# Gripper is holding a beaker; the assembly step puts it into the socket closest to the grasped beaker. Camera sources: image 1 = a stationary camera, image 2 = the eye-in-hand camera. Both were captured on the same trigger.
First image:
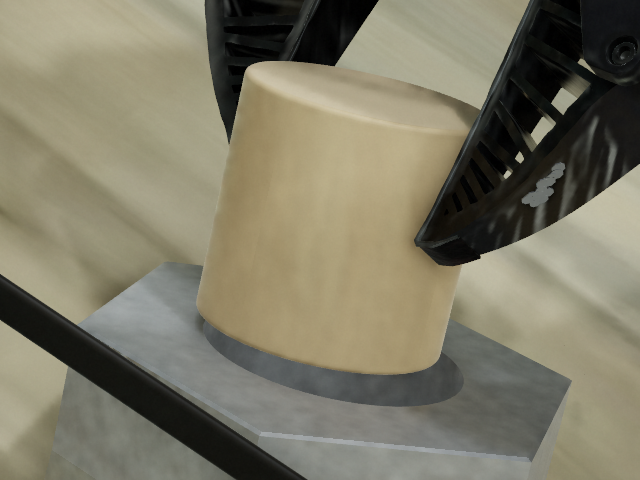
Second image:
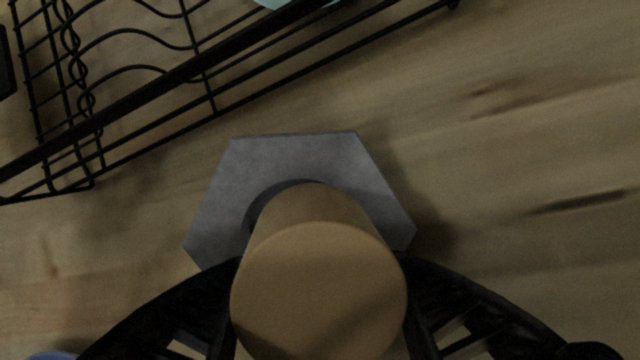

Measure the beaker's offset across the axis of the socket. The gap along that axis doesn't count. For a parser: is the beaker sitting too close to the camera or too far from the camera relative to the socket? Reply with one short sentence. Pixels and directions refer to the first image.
It is too far from the camera.

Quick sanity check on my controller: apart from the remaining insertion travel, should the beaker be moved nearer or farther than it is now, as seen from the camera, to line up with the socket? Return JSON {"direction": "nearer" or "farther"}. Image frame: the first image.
{"direction": "nearer"}

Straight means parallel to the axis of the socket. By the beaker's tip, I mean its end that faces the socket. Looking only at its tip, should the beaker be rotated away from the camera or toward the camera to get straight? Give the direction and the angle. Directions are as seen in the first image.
Away from the camera, 2°

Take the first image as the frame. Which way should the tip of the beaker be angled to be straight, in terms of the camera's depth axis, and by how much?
Away from the camera, 2°

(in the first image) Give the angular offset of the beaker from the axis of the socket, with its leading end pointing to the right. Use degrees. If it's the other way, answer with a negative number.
0

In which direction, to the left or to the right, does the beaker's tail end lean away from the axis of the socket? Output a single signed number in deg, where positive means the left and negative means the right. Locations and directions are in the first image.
0
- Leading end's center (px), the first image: (317,329)
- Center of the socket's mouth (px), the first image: (333,351)
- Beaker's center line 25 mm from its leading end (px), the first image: (340,228)
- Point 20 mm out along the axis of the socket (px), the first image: (352,271)
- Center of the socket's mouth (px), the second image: (300,237)
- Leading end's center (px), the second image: (312,238)
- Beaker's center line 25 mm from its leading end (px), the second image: (315,261)
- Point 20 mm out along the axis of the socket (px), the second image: (300,253)
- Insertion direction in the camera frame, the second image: [-0.04, -0.18, 0.98]
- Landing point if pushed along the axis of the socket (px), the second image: (312,236)
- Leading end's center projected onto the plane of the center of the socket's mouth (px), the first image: (314,342)

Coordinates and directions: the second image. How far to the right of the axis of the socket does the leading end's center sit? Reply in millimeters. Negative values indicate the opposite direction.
6.0

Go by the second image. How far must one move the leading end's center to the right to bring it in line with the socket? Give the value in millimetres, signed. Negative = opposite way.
-6.0

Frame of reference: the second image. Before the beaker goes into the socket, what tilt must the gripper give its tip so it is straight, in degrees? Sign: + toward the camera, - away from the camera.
-2°

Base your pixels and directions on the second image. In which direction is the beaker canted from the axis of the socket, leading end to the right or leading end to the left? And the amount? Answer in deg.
1° left

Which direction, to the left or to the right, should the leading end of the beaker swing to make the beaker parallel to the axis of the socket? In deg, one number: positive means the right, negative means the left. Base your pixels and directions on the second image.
1
